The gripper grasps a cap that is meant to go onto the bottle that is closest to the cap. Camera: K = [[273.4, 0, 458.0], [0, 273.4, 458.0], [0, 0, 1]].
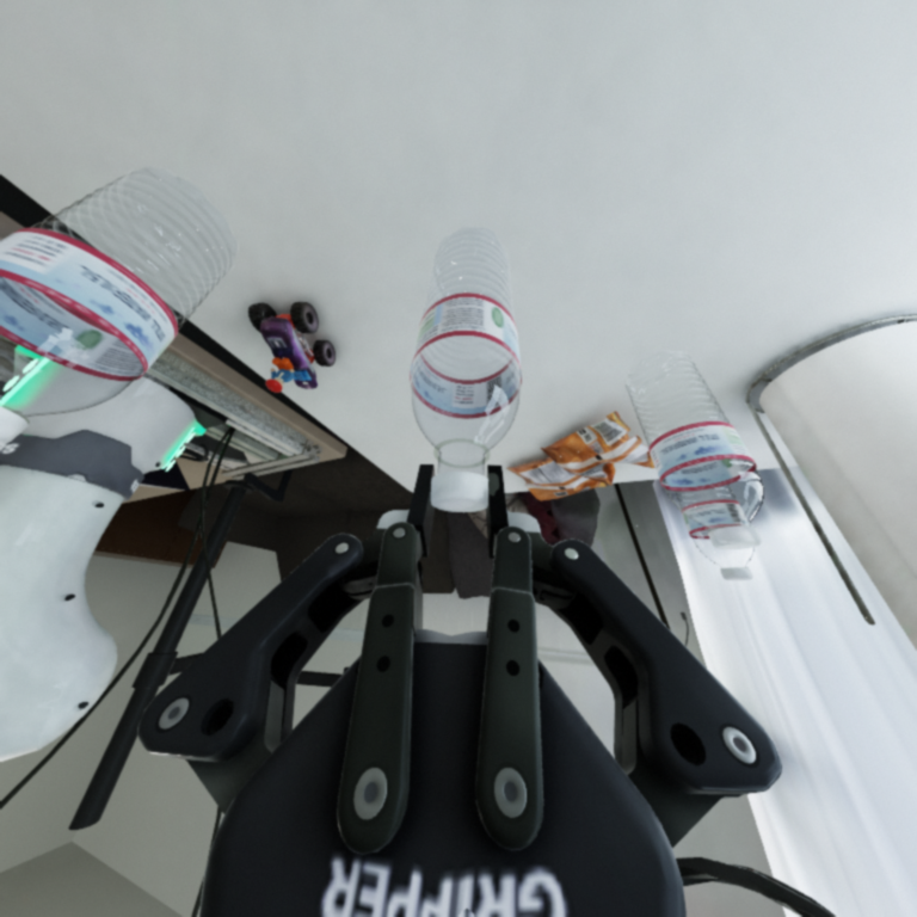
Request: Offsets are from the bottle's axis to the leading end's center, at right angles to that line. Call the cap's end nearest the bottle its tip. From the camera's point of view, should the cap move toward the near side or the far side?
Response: Toward the near side.
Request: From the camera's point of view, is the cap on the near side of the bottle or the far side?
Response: The far side.
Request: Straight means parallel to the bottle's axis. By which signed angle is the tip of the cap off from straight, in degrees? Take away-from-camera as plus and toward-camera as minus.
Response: -5°
